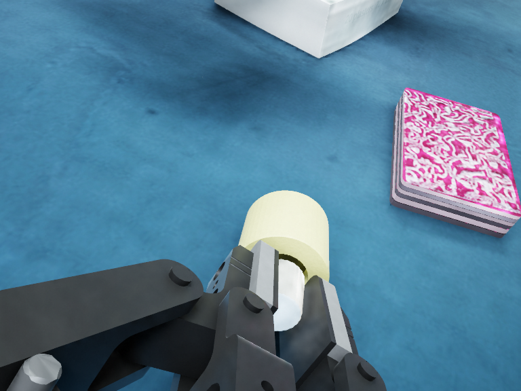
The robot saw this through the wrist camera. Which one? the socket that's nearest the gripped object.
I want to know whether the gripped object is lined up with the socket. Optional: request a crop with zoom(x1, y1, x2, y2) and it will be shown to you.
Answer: zoom(230, 200, 370, 340)
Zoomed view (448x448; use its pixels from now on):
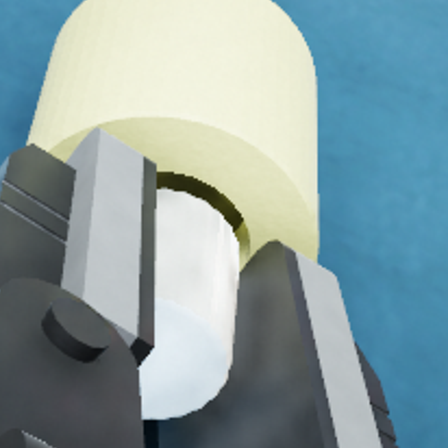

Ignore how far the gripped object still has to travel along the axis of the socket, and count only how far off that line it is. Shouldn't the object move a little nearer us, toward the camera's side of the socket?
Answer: No

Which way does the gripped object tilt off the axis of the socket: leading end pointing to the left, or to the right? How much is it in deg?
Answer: 1 degree right
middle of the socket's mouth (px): (161, 243)
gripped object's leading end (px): (162, 249)
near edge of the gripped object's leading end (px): (170, 187)
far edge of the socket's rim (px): (152, 311)
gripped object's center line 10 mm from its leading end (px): (152, 314)
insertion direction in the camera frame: [0.12, -0.48, 0.87]
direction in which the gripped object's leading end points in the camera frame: [0.13, -0.48, 0.87]
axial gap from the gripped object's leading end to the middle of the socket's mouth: 4.2 mm
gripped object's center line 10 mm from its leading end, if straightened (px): (153, 315)
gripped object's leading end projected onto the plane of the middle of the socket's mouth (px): (165, 223)
